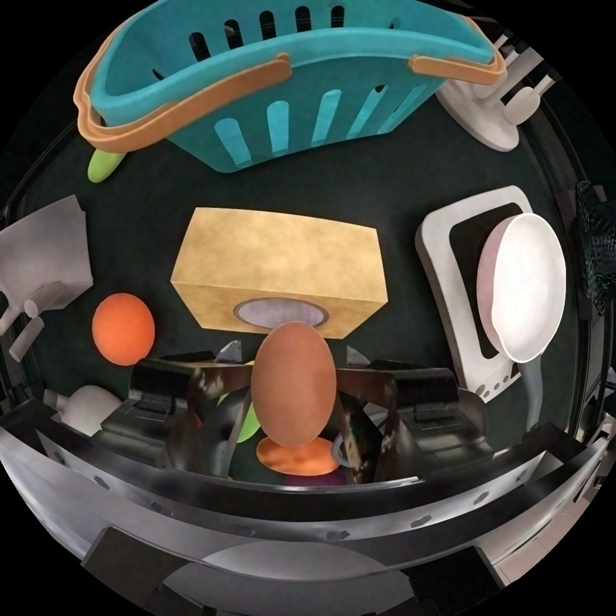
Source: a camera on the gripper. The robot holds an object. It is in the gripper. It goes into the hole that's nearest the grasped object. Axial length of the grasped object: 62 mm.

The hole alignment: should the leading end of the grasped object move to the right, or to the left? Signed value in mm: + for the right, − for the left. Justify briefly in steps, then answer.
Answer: Leading end at x=296, y=322, hole at x=281, y=316
Gap along the axis ≈ 2.8 mm
Pushed straight in, it lands at x=296, y=317
Its miss has a component of 15.5 px to the right
Scale that way ≈ 1.93 px/mm
Offset = 15.5 / 1.93 = 8.0 mm
Answer: -8.0

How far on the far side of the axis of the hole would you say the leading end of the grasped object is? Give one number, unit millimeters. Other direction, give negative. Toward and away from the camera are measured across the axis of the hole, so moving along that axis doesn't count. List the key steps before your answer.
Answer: Leading end at x=296, y=322, hole at x=281, y=316
Gap along the axis ≈ 2.8 mm
Pushed straight in, it lands at x=296, y=317
Its miss has a component of 0.2 px further from the camera
Scale that way ≈ 0.67 px/mm
Offset = 0.2 / 0.67 = 0.3 mm
Answer: 0.3

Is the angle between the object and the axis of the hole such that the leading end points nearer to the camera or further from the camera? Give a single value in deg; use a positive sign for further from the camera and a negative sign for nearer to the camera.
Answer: 3

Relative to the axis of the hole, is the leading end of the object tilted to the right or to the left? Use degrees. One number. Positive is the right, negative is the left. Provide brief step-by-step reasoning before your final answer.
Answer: Leading end at x=296, y=322
50 mm back along its center line: x=293, y=422
If it were straight, that would be at x=293, y=422
The difference has a component of 1.0 px to the left
At about 2.15 px/mm, that's 1.0 / 2.15 = 0.5 mm
Its rear end leans asin(0.5 / 50) = 1° that way, so its leading end points to the right
Answer: 1
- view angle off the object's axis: 68°
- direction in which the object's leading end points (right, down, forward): [0.02, -0.90, 0.44]
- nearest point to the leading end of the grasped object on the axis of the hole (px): x=280, y=321
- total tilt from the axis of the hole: 3°
